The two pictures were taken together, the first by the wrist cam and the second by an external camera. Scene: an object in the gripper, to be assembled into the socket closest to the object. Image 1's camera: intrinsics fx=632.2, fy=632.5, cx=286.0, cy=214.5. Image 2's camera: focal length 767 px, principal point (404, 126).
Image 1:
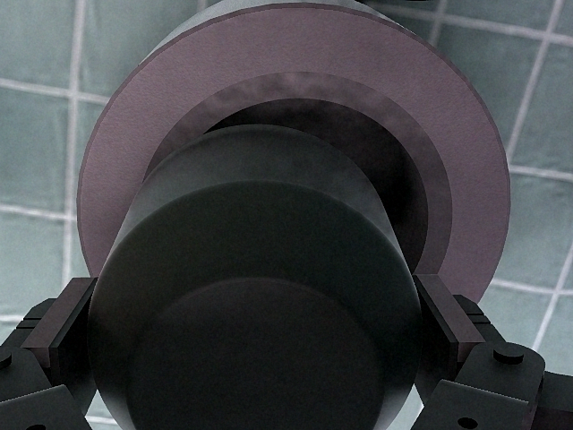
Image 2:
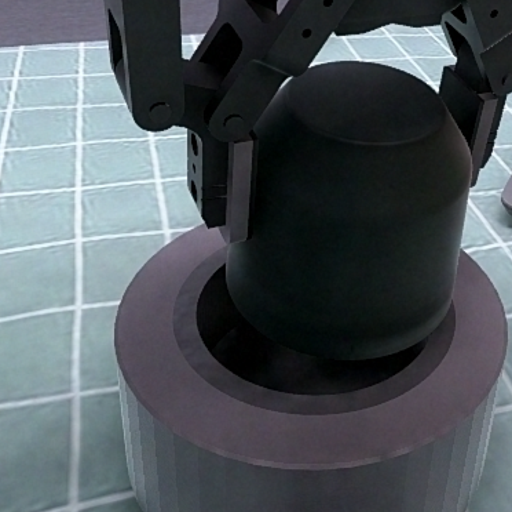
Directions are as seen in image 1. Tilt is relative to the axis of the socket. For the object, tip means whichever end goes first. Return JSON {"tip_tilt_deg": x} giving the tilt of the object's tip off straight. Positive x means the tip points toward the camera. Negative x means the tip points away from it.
{"tip_tilt_deg": -6}
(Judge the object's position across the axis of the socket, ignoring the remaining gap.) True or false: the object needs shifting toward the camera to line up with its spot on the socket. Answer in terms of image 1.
True
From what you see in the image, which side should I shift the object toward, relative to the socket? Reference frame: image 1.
The right
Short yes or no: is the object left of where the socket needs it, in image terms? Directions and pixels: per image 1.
Yes
